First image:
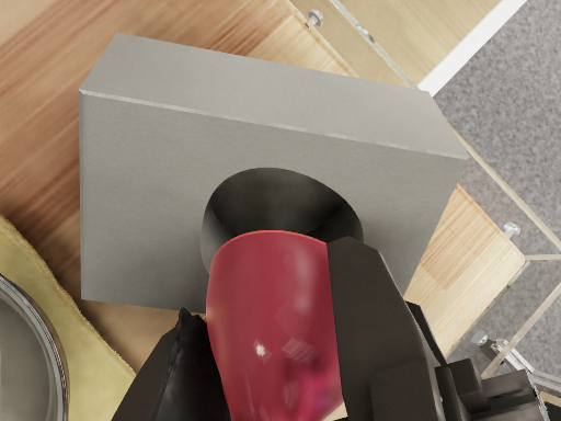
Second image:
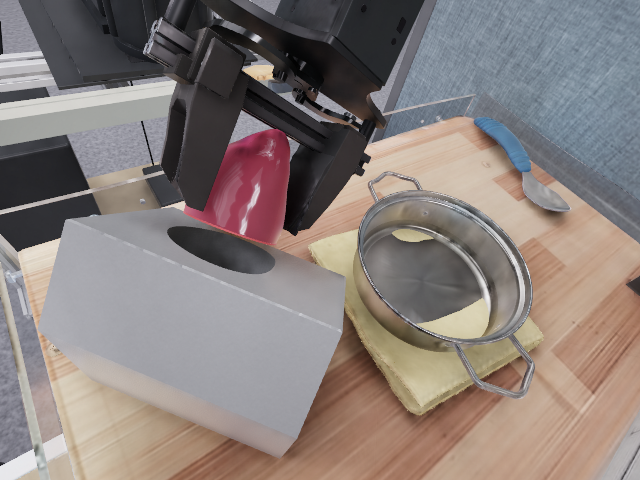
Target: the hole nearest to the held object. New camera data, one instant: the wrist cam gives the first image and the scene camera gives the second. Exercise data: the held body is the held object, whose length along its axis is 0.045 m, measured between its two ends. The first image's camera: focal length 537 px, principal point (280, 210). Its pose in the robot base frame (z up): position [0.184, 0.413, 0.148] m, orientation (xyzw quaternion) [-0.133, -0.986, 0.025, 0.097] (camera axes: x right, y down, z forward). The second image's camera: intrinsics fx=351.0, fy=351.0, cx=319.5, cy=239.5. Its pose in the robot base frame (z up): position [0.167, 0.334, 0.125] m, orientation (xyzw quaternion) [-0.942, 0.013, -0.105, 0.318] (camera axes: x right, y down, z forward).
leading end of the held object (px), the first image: (279, 283)
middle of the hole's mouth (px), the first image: (277, 239)
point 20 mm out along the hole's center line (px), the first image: (280, 293)
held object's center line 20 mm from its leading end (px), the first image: (282, 350)
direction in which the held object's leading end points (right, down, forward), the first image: [-0.03, -0.71, 0.70]
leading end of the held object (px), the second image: (233, 229)
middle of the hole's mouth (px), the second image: (225, 248)
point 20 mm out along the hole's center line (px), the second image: (242, 201)
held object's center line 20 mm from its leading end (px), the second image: (249, 184)
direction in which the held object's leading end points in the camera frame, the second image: [-0.34, 0.94, 0.02]
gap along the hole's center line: 5.8 mm
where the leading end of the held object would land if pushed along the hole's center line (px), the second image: (229, 242)
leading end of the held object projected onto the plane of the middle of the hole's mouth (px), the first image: (279, 268)
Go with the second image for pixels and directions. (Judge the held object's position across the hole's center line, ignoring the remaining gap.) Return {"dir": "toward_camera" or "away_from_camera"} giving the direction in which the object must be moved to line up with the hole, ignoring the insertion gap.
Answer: {"dir": "toward_camera"}
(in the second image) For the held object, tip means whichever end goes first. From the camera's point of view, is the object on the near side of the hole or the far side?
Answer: The far side.
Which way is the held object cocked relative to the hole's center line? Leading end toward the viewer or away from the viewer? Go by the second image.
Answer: toward
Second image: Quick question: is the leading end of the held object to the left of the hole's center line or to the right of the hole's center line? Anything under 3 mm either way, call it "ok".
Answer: ok
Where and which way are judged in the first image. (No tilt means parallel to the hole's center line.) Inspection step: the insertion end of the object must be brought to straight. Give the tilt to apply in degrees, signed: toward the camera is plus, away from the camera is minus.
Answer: -9°
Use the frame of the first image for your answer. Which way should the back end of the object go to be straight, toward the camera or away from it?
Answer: Toward the camera, by 9°.
